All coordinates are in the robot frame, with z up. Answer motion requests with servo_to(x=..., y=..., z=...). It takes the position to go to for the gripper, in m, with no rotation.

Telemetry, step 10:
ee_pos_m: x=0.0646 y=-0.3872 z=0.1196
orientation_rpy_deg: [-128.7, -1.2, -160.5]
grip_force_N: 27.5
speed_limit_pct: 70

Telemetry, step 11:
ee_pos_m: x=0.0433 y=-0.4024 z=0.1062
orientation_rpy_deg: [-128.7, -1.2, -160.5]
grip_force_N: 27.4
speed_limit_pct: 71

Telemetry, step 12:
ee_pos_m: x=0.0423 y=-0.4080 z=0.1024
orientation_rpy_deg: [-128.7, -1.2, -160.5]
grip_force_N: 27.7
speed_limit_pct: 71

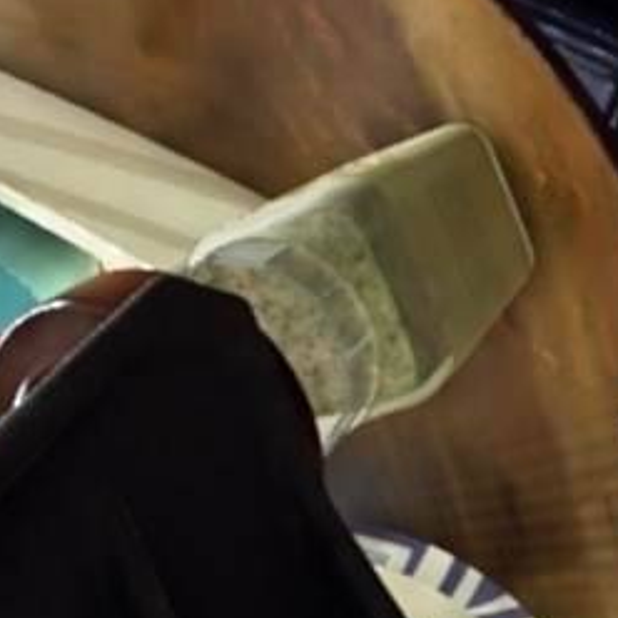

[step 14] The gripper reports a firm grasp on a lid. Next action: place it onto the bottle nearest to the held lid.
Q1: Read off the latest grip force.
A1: 27.7 N
